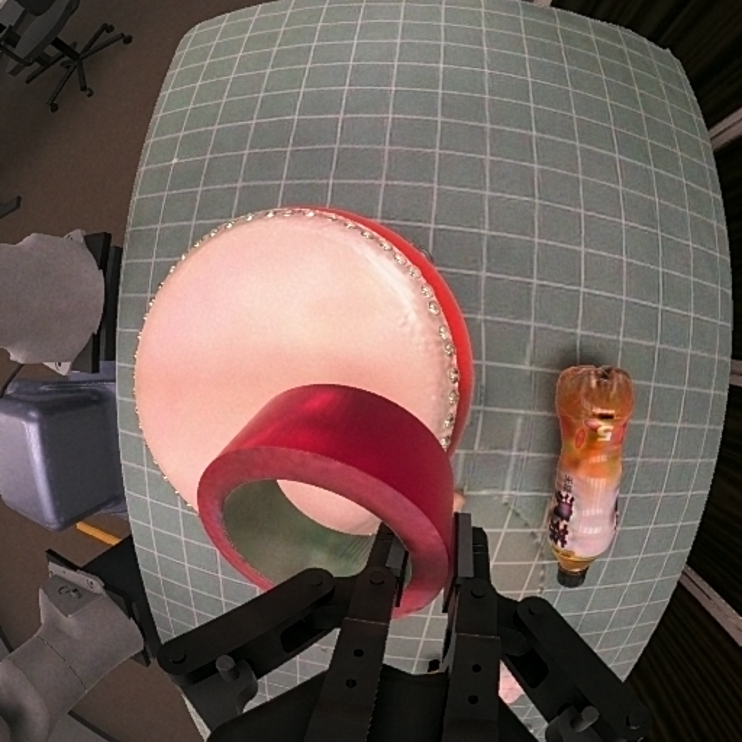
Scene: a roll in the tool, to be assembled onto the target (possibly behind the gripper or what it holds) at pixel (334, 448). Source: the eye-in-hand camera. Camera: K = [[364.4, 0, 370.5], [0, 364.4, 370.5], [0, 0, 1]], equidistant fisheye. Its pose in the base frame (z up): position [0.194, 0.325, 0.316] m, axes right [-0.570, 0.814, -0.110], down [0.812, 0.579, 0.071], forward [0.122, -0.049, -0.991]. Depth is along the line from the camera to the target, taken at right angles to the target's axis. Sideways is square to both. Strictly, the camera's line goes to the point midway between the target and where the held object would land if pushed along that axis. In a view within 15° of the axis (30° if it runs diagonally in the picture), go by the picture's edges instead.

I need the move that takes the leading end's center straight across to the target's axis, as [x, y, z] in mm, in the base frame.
[-1.4, -12.8, 0.0]
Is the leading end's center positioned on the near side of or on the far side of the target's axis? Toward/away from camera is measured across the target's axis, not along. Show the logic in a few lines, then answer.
Leading end at (344, 480), target at (334, 448)
Gap along the axis ≈ 24.3 mm
Pushed straight on, it lands at (352, 464)
Its miss has a component of 4.2 px to the far side
Scale that way ≈ 1.73 px/mm
Offset = 4.2 / 1.73 = 2.4 mm
So: far side
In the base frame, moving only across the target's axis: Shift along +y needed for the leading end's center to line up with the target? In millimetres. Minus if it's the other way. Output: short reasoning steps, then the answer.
Move right ≈ -12.7 mm, along [-0.07, 1.00, 0.00]
Move to the far side ≈ -2.4 mm, along [1.00, 0.07, 0.00]
y: -12.7 × 1.0 + -2.4 × 0.07 = -12.9 mm
So: -12.9
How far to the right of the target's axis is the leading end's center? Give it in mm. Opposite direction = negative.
12.7
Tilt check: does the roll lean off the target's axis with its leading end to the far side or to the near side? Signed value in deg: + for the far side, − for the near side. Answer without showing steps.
-20
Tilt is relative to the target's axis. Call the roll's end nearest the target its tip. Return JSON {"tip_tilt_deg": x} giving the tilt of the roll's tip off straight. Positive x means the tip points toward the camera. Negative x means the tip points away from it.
{"tip_tilt_deg": 20}
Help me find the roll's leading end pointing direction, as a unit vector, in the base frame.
[-0.34, -0.10, -0.94]
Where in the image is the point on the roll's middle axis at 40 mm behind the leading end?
(316, 543)
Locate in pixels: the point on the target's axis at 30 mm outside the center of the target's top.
(320, 466)
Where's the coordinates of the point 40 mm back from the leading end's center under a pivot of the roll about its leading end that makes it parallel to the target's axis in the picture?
(324, 518)
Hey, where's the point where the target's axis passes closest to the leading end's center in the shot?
(323, 463)
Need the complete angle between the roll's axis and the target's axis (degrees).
21 degrees
